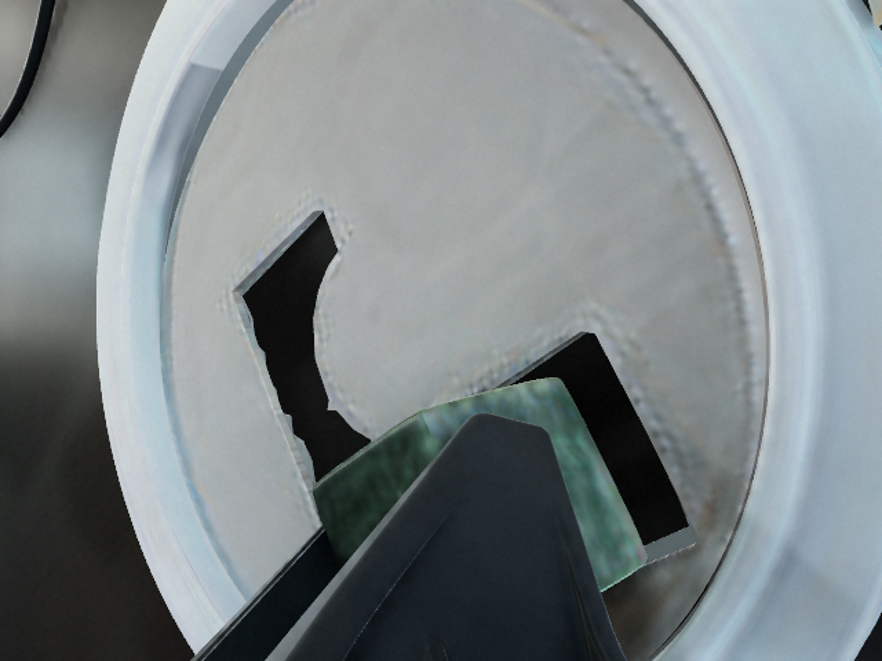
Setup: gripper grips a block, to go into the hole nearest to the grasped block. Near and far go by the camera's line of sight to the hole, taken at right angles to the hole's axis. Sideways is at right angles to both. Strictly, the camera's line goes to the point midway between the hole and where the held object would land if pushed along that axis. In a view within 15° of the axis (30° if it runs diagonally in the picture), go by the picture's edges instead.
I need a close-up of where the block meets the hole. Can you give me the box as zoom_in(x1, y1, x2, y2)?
zoom_in(290, 131, 820, 661)
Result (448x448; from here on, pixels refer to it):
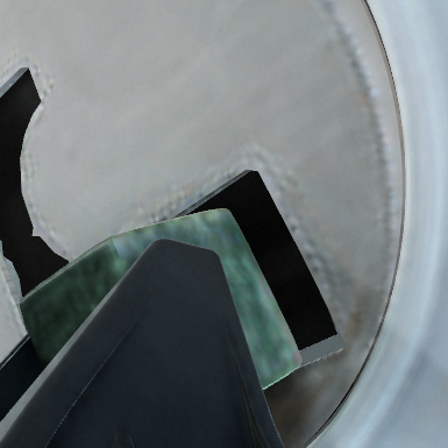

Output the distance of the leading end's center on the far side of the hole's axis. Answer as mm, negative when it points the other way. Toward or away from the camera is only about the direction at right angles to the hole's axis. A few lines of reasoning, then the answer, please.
Leading end at [210, 308], hole at [221, 293]
Gap along the axis ≈ 2.1 mm
Pushed straight in, it lands at [216, 306]
Its miss has a component of 9.1 px further from the camera
Scale that way ≈ 4.46 px/mm
Offset = 9.1 / 4.46 = 2.0 mm
So: 2.0

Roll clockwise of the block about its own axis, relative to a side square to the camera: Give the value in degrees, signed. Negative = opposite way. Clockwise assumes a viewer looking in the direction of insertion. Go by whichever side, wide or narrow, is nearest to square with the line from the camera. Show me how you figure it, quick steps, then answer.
Across its leading end, its midline runs from [177, 236] to [246, 385]
Square to the camera, that would run from [179, 235] to [243, 386]
So it's rolled about 3° anticlockwise
So: -3

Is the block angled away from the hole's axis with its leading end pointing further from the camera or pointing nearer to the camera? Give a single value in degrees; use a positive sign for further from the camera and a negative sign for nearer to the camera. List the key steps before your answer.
If it were straight, the block would be seen about 35° from end-on
It's seen about 42° from end-on
Its rear end leans 42 - 35 = 7° further from the camera, so its leading end points nearer to the camera
So: -7

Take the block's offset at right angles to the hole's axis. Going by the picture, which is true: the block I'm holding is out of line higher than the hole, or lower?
lower

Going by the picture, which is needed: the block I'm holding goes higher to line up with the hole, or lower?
higher
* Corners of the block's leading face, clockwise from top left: [131, 265], [231, 202], [310, 363], [192, 405]
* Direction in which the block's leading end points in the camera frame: [0.71, -0.11, 0.70]
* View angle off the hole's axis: 34°
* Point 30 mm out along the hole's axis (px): [117, 331]
